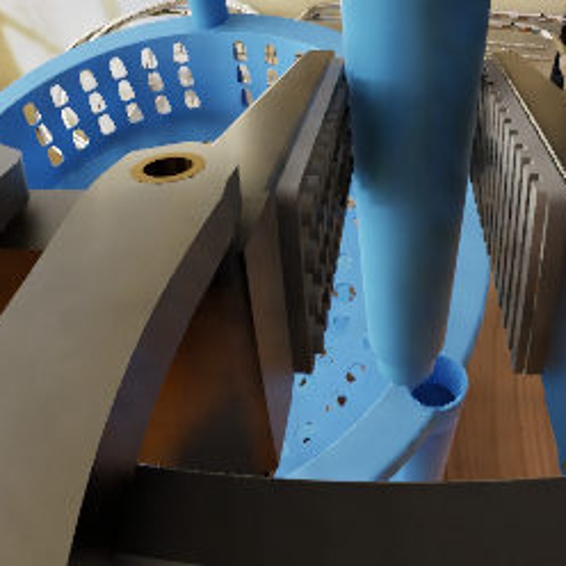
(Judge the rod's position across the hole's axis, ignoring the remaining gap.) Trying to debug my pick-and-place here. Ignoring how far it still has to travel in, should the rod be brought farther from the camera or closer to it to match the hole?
Farther
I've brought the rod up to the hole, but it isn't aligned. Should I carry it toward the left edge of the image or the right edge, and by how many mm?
The right edge, 10 mm
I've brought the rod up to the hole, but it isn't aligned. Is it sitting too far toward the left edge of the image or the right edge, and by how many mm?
The left edge, 10 mm
